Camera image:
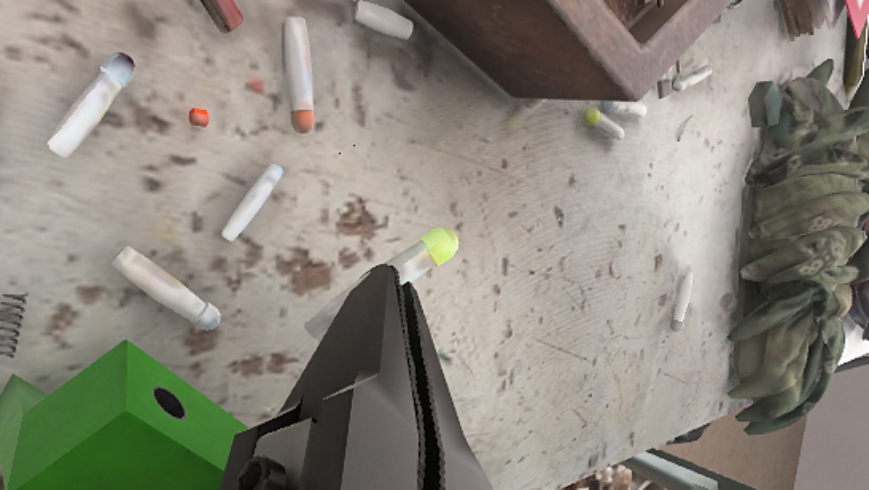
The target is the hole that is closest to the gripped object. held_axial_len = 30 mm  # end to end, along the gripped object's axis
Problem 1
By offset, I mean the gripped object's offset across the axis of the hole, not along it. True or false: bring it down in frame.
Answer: False
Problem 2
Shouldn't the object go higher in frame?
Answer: Yes
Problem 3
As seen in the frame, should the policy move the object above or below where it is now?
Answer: Above
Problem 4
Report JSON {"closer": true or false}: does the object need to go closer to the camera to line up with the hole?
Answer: {"closer": true}
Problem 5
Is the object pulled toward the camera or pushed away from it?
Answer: pushed
